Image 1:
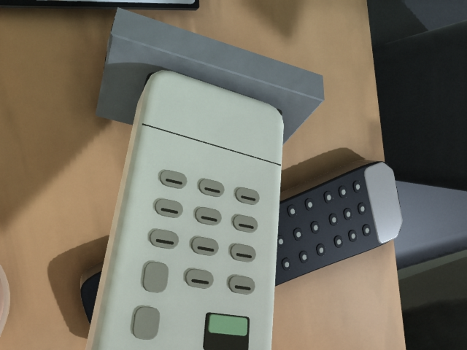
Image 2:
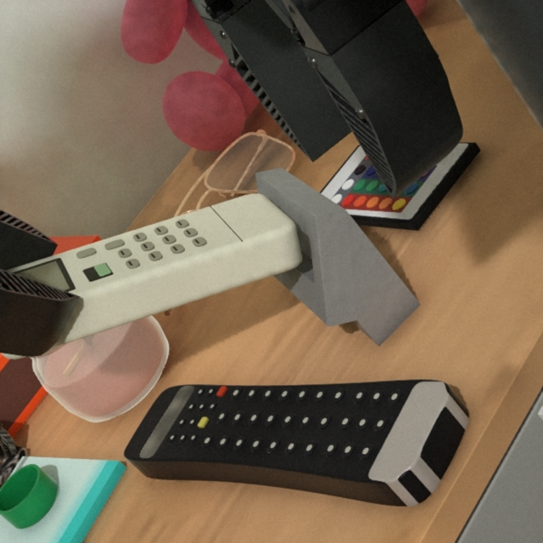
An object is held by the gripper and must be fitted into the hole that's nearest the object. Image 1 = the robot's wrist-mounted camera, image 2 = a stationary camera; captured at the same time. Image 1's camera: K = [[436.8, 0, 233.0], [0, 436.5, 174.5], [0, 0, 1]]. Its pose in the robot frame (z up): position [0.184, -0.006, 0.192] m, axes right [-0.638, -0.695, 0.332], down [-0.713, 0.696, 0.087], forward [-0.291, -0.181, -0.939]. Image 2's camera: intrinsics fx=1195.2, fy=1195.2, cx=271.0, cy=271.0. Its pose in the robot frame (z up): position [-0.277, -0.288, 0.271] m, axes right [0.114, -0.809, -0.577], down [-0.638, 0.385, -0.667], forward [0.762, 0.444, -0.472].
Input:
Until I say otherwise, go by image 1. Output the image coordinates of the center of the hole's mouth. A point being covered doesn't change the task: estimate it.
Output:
x=211, y=107

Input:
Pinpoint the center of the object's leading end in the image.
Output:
x=213, y=98

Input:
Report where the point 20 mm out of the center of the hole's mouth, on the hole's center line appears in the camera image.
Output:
x=207, y=147

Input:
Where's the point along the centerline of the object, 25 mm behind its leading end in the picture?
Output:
x=206, y=152

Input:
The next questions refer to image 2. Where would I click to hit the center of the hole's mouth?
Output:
x=290, y=242

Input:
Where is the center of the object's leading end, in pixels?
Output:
x=283, y=225

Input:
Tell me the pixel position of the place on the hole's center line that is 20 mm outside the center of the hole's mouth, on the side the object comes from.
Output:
x=249, y=252

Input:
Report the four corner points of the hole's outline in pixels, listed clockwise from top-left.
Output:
x=267, y=204, x=309, y=236, x=314, y=284, x=273, y=248

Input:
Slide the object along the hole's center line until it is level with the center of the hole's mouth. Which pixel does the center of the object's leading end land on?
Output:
x=287, y=224

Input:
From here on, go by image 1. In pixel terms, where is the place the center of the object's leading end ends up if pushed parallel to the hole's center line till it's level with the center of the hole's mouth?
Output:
x=213, y=94

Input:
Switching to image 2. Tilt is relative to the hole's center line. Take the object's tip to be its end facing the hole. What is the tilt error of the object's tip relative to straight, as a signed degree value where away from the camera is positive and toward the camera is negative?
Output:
-2°

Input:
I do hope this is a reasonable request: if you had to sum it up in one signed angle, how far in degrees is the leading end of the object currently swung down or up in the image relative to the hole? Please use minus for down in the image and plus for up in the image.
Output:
+5°

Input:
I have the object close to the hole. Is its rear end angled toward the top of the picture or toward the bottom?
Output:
Bottom

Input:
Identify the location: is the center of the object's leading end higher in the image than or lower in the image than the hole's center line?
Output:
Higher

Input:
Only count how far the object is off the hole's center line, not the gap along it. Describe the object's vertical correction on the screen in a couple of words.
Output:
Move it down

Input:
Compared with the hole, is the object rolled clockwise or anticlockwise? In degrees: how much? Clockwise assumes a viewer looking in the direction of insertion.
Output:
3 degrees clockwise

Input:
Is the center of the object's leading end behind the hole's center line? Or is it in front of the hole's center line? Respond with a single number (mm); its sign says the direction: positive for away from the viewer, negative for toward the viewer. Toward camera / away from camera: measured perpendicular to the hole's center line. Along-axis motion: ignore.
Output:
-1
